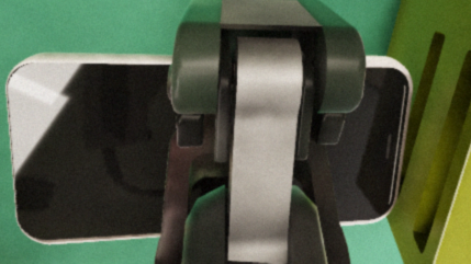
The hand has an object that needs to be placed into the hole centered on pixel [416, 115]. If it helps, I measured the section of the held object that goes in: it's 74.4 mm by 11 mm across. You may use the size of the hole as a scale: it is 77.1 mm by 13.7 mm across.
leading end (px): (401, 140)
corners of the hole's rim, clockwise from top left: (434, 29), (446, 35), (397, 201), (390, 184)
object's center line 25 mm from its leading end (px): (346, 141)
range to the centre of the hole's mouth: 19.6 cm
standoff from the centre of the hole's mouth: 5.7 mm
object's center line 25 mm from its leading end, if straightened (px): (345, 129)
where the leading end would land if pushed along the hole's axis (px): (414, 142)
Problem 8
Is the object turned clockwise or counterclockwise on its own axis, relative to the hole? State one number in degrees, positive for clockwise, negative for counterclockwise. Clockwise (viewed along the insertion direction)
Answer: 1
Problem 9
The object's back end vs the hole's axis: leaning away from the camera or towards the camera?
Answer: towards
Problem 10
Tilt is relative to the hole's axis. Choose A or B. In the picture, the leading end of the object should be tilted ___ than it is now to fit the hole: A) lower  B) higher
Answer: A
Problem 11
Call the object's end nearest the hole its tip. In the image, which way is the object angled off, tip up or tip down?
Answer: Tip up
